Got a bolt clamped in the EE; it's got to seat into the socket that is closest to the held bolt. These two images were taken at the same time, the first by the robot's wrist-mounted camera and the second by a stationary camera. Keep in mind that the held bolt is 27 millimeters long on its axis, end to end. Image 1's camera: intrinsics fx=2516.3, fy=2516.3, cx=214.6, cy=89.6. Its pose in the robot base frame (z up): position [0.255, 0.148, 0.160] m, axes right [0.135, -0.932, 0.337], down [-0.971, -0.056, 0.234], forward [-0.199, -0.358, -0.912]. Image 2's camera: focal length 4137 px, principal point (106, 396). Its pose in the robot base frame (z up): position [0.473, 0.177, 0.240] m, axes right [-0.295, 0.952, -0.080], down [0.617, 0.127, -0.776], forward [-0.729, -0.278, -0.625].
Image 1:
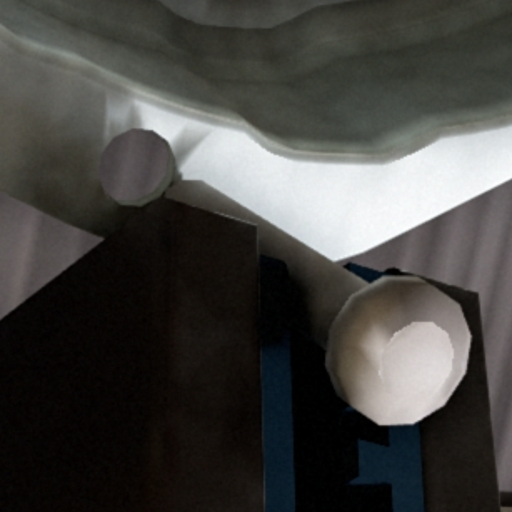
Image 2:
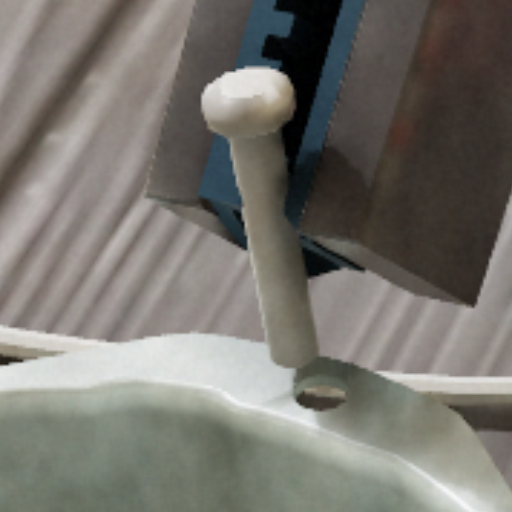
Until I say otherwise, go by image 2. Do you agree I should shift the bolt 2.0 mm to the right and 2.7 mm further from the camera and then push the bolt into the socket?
Not yet. That move goes the wrong way. Tilt the bolt's tail end 5.2 deg to the right, pivoting on its leading end. Move the bolt 2.0 mm to the right and 2.7 mm nearer to the camera. Then push it straight in.
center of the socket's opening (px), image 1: (136, 167)
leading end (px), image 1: (184, 210)
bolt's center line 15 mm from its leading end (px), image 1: (300, 286)
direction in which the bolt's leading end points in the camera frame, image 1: [-0.42, -0.23, 0.88]
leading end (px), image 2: (295, 357)
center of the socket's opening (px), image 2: (321, 392)
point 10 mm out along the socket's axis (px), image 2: (315, 296)
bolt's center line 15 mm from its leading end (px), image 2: (268, 211)
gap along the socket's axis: 1.7 mm
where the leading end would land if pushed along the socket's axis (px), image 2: (296, 373)
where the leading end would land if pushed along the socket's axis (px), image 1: (174, 202)
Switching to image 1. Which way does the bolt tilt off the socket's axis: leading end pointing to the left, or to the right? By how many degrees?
left, 5.3 deg
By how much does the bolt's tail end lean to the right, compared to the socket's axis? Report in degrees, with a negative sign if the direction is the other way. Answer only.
5.3
